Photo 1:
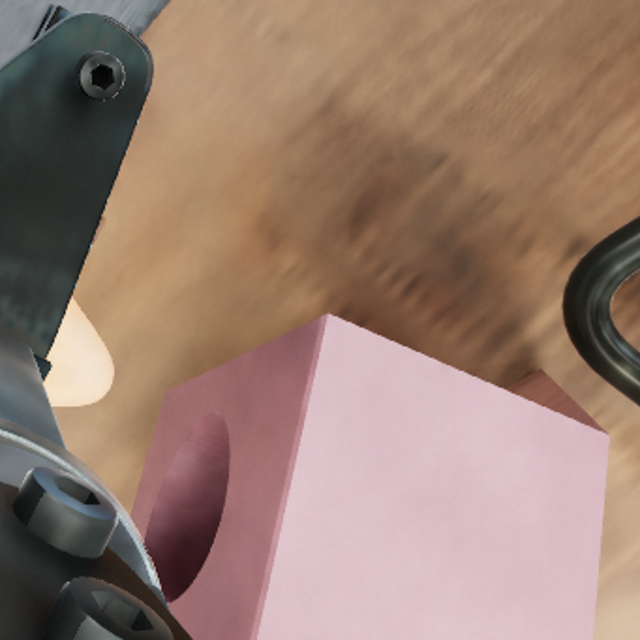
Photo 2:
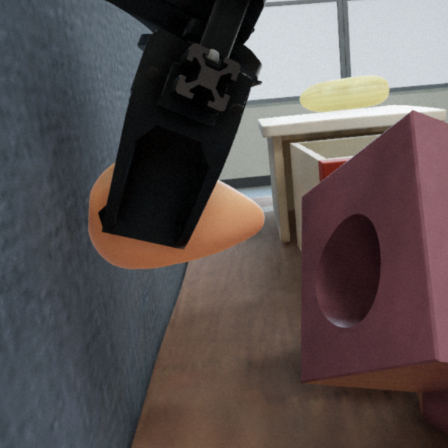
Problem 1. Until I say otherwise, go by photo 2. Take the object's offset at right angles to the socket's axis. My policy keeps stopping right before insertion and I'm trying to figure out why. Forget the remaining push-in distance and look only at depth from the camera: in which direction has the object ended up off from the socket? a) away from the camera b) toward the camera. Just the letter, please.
a
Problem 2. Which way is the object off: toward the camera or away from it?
Away from the camera, 16.2 mm.
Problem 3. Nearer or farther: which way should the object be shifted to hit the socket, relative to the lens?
Nearer
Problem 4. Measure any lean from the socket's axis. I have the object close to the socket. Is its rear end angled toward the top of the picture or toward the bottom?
Bottom
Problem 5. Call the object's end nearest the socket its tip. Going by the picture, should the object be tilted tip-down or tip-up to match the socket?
tip-down
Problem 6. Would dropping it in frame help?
Yes
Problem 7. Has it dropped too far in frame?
No
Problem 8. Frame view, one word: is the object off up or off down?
up
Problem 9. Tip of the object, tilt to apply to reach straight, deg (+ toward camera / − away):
-4.7°
